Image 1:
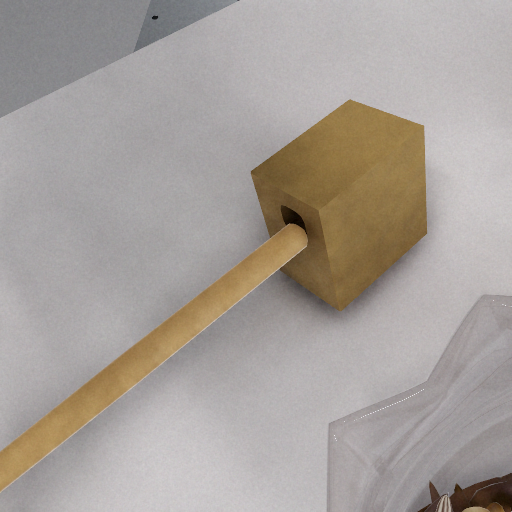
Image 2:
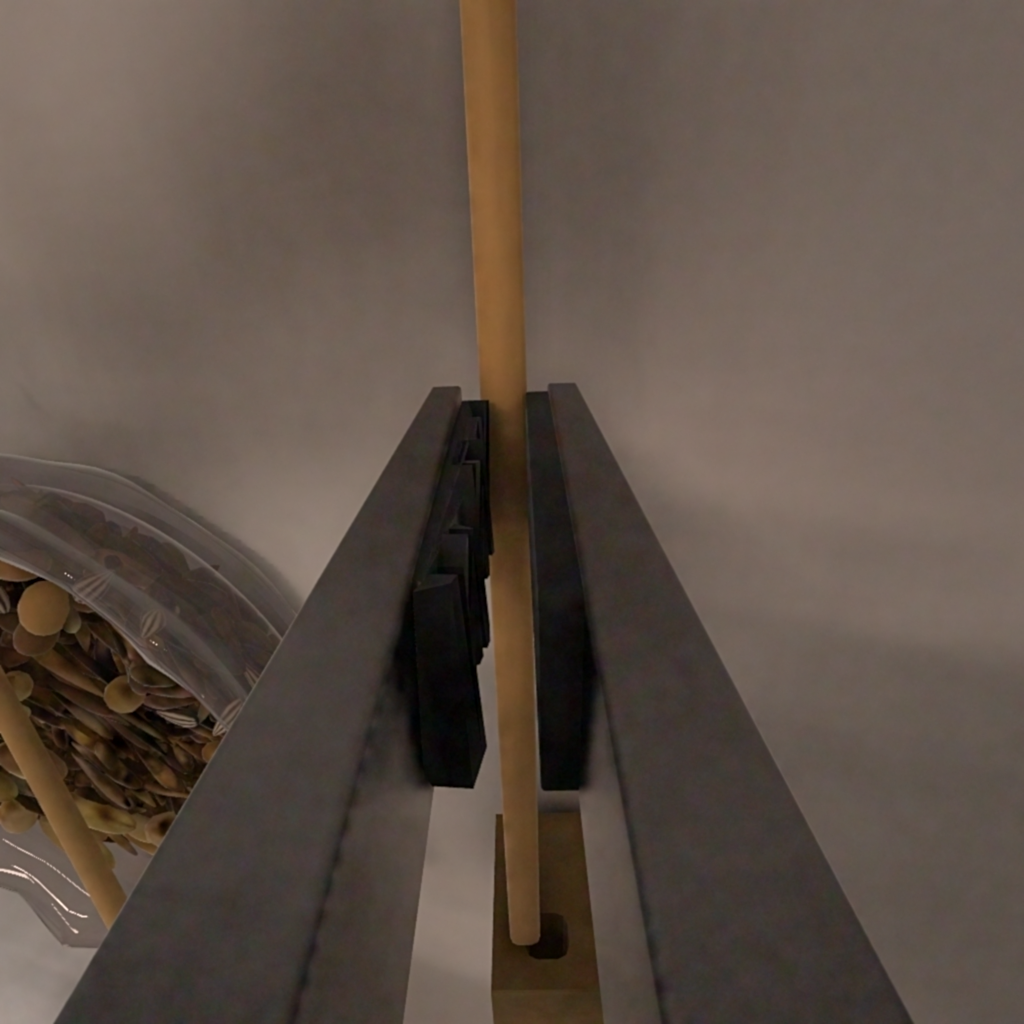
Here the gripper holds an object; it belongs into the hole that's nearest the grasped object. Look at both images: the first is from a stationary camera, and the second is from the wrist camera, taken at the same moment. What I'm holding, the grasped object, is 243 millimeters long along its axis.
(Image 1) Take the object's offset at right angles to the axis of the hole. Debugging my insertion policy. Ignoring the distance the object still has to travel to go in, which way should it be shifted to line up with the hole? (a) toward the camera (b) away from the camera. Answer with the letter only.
b
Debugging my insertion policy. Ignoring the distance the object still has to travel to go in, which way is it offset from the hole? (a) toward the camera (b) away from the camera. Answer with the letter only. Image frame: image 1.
a
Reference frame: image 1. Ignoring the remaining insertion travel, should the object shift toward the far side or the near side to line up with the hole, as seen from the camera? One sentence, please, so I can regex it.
It should shift toward the far side.
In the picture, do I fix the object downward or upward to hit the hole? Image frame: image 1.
Fix it upward in the picture.
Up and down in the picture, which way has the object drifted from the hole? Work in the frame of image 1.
Down
